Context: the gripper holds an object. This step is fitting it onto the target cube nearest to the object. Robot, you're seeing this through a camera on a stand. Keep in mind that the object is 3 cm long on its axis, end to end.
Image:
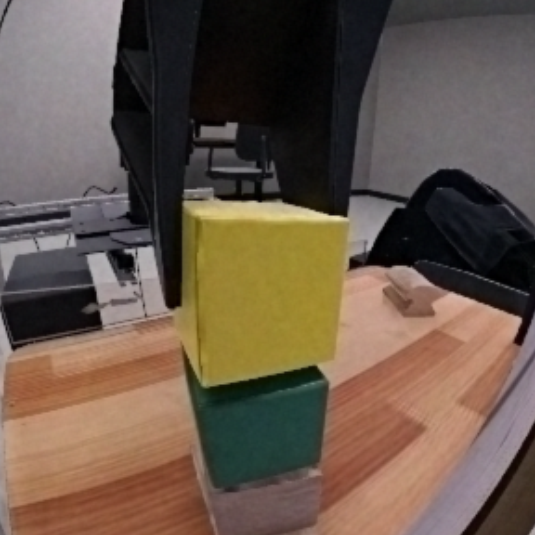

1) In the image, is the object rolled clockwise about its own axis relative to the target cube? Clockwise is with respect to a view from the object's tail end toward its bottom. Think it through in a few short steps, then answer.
Across its bottom, its midline runs from [185, 351] to [302, 333]
Matched to the target cube, that would run from [183, 348] to [305, 336]
So it's rolled about 7° counterclockwise
So: no
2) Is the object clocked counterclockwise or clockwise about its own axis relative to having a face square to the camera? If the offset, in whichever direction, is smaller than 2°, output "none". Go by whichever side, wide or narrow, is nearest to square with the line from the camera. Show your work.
Across its bottom, its midline runs from [185, 351] to [302, 333]
Square to the camera, that would run from [184, 340] to [310, 343]
So it's rolled about 21° counterclockwise
So: counterclockwise
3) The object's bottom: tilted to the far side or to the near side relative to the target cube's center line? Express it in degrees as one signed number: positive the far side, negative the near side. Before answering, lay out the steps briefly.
If it were straight, the object would be seen about 58° from end-on
It's seen about 62° from end-on
Its tail end leans 62 - 58 = 4° to the far side, so its bottom points to the near side
So: -4
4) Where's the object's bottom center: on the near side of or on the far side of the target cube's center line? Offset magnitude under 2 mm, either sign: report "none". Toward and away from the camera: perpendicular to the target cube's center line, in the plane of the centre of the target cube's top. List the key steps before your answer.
Bottom at [247, 343], target cube at [246, 354]
Gap along the axis ≈ 2.9 mm
Pushed straight on, it lands at [247, 353]
Its miss has a component of 1.3 px to the far side
Scale that way ≈ 2.48 px/mm
Offset = 1.3 / 2.48 = 0.5 mm
So: none
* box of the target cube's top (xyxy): [178, 317, 333, 408]
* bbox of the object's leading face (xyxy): [173, 311, 337, 390]
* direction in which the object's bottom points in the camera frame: [-0.10, 0.98, 0.19]
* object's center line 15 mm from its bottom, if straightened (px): [246, 280]
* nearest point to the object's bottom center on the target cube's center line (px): [246, 344]
